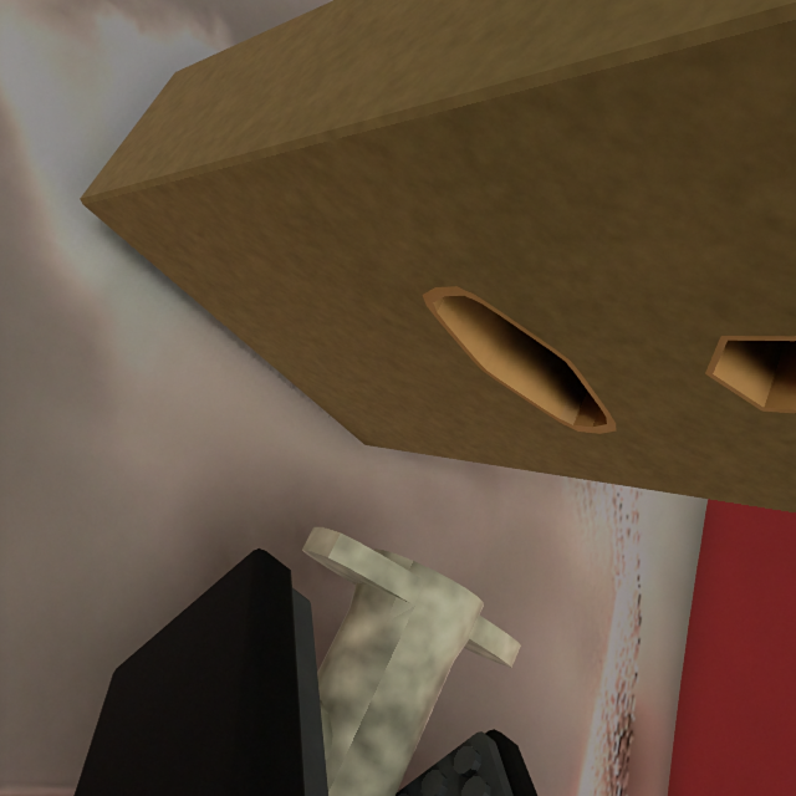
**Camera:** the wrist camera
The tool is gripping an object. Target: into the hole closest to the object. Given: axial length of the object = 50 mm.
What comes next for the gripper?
Move the object 7 mm away from the camera. Then push it straight in.
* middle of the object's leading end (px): x=427, y=577
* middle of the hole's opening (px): x=523, y=365
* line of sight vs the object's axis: 81.8 deg
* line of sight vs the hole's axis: 63.8 deg
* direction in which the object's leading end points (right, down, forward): [0.44, -0.84, 0.32]
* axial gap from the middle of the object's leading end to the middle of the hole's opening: 35 mm
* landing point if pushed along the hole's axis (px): x=532, y=345
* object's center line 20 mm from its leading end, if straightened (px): x=355, y=737
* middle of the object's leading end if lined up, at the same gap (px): x=423, y=586
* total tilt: 1.6 deg
